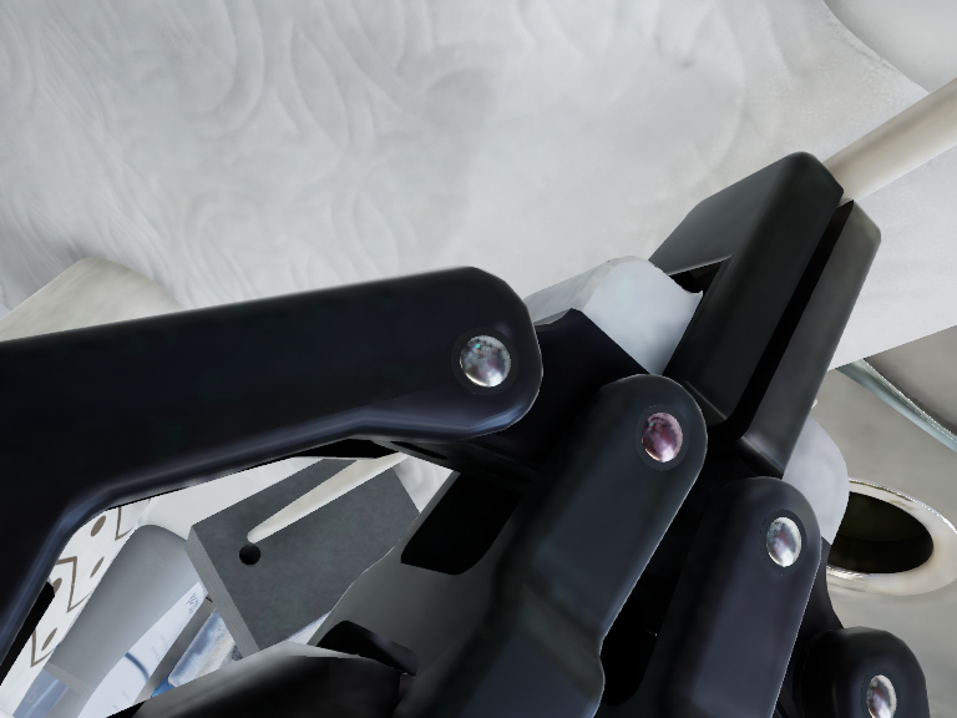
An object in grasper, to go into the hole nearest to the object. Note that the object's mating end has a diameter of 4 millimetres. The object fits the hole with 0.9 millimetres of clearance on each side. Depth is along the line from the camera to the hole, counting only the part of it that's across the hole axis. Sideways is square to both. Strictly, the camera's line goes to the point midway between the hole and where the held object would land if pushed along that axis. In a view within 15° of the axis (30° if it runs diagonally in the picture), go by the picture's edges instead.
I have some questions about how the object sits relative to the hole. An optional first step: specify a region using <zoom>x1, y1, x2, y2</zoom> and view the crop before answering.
<zoom>200, 460, 330, 590</zoom>
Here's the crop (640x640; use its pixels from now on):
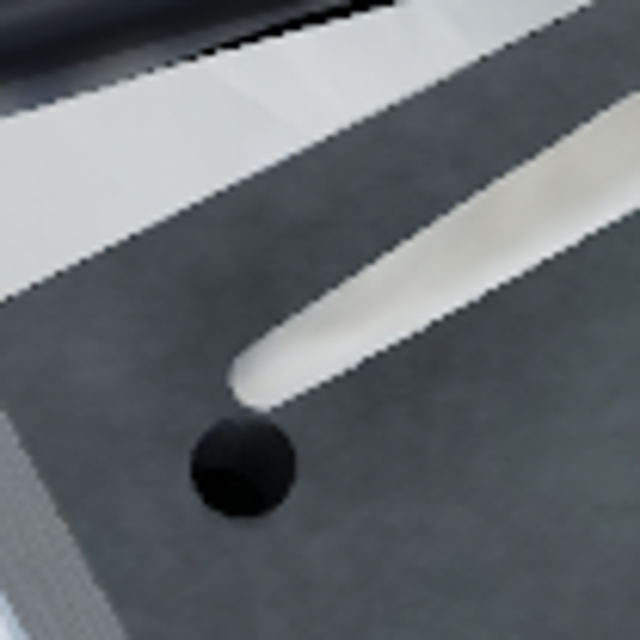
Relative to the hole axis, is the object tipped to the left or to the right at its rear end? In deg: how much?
Right, 12.8°
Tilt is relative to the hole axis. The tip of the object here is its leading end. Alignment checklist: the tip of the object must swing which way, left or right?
right
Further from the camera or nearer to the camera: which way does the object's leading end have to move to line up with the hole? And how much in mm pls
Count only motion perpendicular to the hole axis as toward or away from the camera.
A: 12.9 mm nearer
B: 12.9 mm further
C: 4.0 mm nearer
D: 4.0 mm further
C
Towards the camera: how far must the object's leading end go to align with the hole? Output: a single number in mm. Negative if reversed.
4.0
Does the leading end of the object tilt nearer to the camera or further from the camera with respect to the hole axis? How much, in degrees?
Nearer, 5.8°
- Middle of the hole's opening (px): (244, 466)
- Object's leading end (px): (256, 380)
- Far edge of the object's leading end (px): (271, 353)
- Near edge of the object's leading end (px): (241, 407)
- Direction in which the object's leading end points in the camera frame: [-0.58, 0.39, 0.71]
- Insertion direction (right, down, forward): [-0.37, 0.44, 0.82]
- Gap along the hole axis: 2.0 mm
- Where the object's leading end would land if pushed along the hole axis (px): (251, 389)
